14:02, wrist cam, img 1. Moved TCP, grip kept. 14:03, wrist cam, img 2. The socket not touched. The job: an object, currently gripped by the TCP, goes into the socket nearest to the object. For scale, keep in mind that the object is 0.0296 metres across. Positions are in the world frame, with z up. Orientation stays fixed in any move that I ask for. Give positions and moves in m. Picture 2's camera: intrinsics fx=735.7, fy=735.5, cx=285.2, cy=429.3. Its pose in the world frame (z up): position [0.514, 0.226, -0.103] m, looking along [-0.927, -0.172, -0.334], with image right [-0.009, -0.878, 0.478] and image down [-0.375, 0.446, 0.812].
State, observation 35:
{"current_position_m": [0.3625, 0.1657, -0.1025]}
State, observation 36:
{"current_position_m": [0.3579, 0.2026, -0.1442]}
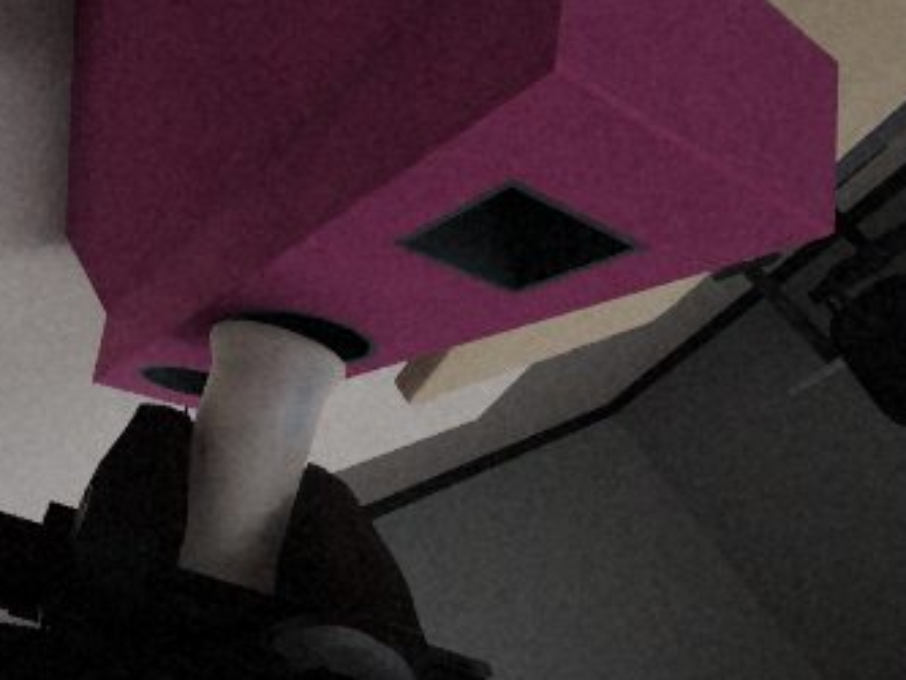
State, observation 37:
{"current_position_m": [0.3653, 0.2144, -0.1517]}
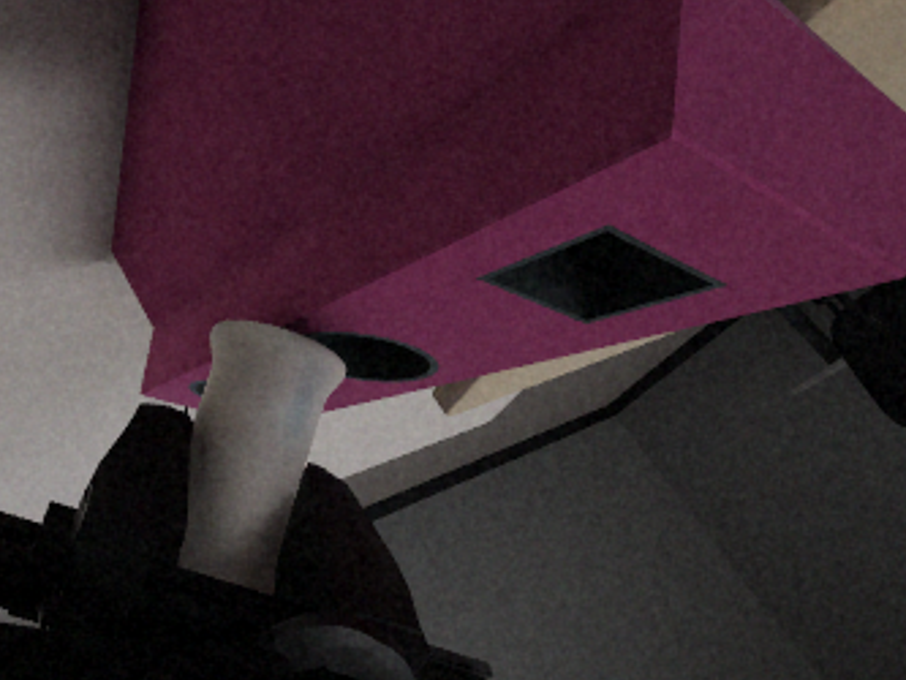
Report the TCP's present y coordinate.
0.2144 m

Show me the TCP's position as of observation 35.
[0.3625, 0.1657, -0.1025]

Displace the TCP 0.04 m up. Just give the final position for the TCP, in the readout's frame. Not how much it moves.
[0.3653, 0.2144, -0.1117]
